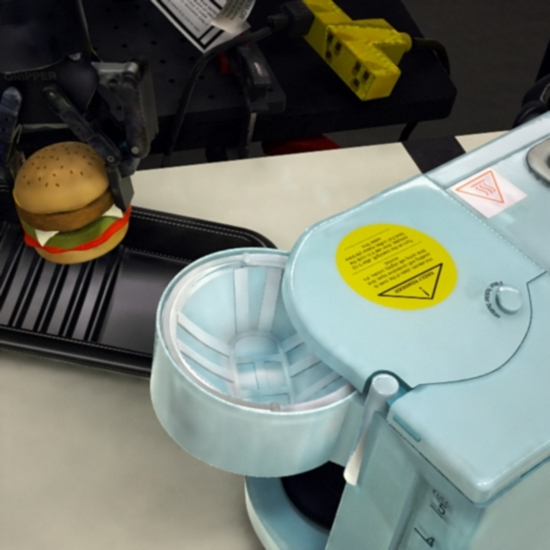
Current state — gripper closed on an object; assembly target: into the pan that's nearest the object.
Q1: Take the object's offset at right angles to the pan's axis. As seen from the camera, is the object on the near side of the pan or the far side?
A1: far

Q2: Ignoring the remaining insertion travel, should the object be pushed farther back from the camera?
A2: No.

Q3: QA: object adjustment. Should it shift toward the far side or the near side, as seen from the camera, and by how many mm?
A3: Near side, 19 mm

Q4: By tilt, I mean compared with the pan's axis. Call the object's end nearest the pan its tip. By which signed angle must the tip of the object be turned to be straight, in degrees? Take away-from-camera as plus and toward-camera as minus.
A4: +6°

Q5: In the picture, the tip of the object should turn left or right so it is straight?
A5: left

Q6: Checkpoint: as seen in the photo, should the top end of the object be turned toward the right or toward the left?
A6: right

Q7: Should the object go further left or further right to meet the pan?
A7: right

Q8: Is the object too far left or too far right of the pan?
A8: left

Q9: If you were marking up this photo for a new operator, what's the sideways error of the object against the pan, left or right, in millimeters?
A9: Left, 18 mm
